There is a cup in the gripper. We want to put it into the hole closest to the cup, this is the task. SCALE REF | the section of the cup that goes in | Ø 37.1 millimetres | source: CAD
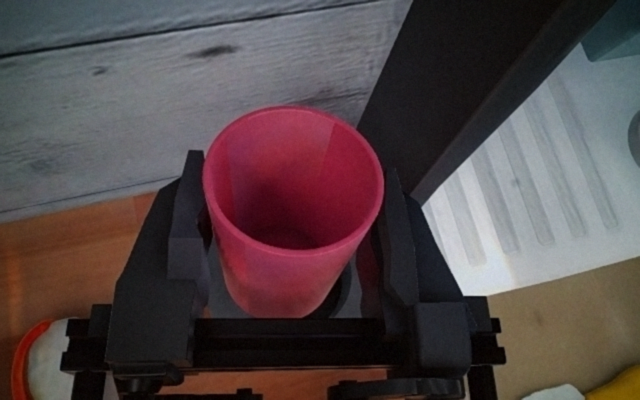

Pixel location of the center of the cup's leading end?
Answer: (278, 271)
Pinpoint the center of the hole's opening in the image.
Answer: (295, 274)
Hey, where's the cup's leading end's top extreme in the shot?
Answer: (278, 224)
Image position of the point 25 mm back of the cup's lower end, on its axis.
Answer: (285, 234)
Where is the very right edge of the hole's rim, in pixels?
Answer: (351, 275)
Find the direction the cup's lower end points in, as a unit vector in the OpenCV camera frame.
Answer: [-0.14, 0.52, 0.84]
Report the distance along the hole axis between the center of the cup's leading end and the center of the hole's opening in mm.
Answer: Can't tell exactly from nearly end-on: about 22 to 42 mm. A side view would settle it.
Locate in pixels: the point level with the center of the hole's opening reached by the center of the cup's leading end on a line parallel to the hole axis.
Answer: (276, 280)
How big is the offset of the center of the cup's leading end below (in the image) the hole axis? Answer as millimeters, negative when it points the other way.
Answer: 2.4
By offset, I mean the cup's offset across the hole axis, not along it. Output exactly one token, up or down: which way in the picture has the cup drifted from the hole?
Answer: down
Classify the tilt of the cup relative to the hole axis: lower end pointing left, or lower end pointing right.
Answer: Left
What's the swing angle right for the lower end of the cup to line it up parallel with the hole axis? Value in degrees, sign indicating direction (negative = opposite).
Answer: 2
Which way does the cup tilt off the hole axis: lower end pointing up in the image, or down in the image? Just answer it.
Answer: Down
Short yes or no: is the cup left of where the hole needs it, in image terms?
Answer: Yes
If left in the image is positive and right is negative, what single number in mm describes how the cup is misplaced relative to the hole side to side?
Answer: +7.0 mm
